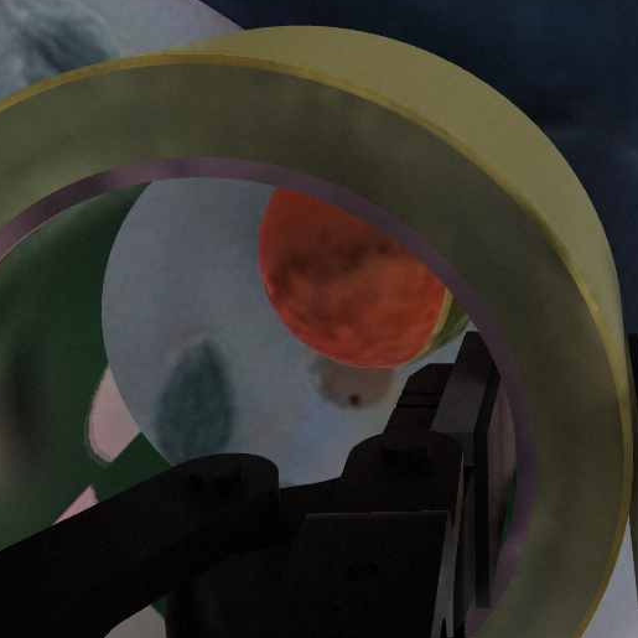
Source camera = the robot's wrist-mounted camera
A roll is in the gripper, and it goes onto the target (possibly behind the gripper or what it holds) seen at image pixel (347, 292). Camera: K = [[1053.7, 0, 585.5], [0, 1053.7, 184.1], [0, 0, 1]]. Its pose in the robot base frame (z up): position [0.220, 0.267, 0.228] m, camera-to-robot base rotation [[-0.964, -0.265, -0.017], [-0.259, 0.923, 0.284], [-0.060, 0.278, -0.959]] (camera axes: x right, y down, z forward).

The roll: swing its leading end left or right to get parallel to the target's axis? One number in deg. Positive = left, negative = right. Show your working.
Leading end at [319, 331]
30 mm back along its center line: [266, 405]
If it were straight, that would be at [255, 417]
The difference has a component of 11.1 px right
At about 6.84 px/mm, that's 11.1 / 6.84 = 1.6 mm
Its back end leans asin(1.6 / 30) = 3° that way, so its leading end points left
=> -3
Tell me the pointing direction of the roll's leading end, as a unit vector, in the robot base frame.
[0.04, 0.08, -1.00]
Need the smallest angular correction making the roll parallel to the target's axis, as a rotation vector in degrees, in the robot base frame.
[-4, 2, 0]
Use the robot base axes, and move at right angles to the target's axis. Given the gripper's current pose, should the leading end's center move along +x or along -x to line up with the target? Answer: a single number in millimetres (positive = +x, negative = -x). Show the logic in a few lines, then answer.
Move right ≈ 0.0 mm, along [-0.97, -0.26, 0.00]
Move toward the bottom of the picture ≈ 0.0 mm, along [-0.26, 0.97, 0.00]
x: 0.0 × -0.97 + 0.0 × -0.26 = 0.0 mm
=> 0.0
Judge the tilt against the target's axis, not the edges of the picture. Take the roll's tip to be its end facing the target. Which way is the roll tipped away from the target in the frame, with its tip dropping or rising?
dropping
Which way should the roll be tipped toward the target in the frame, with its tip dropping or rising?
rising
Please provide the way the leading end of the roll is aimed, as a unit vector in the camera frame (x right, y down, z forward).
[0.01, -0.22, 0.98]
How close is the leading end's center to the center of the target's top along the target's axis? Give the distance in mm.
17.7 mm
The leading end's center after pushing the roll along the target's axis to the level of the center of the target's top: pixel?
[347, 292]
